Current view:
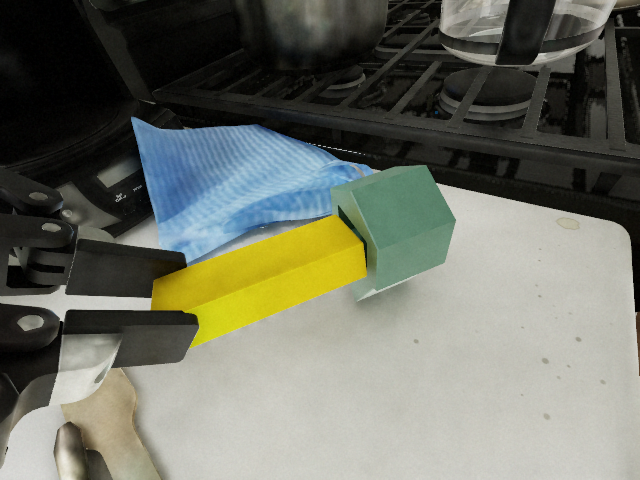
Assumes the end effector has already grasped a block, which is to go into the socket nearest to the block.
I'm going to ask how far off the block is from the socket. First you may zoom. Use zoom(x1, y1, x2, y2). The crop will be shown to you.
zoom(120, 90, 420, 390)
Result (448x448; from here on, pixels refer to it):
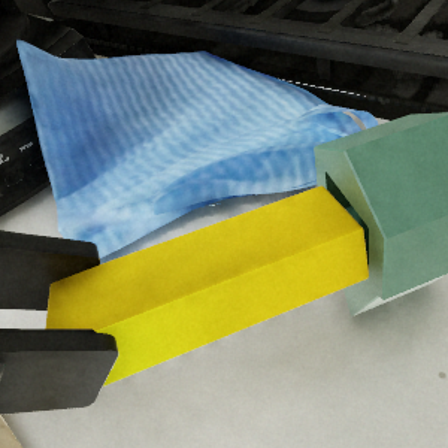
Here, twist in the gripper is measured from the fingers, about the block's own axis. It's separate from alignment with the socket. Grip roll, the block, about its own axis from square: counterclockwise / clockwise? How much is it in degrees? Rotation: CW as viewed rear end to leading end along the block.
counterclockwise, 11 degrees
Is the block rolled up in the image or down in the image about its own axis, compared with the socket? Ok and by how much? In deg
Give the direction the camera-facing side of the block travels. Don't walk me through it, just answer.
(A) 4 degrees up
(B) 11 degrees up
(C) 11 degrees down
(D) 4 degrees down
B
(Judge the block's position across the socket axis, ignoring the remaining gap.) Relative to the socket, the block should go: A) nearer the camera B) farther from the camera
B
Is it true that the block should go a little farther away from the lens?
Yes
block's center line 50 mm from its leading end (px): (183, 291)
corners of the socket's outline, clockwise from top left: (324, 170), (368, 228), (368, 272), (328, 214)
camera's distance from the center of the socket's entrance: 14.5 cm
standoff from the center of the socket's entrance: 2.3 mm
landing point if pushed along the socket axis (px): (352, 226)
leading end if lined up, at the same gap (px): (339, 222)
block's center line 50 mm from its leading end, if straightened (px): (183, 290)
